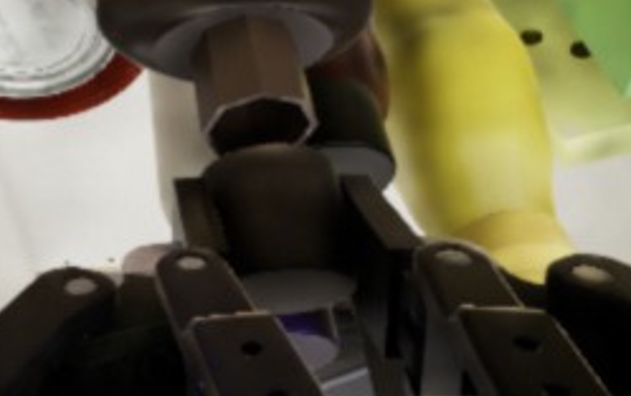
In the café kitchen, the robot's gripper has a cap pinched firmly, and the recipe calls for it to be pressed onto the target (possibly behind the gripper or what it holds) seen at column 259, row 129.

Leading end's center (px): [266, 176]
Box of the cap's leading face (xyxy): [198, 142, 335, 205]
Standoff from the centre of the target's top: 6.1 mm
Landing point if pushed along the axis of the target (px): [261, 153]
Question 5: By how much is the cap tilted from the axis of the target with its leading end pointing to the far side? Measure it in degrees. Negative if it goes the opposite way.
-5.1
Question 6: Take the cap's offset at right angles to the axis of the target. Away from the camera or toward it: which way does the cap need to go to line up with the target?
toward
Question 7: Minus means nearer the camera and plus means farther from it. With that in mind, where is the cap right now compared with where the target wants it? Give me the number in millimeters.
+9.6 mm
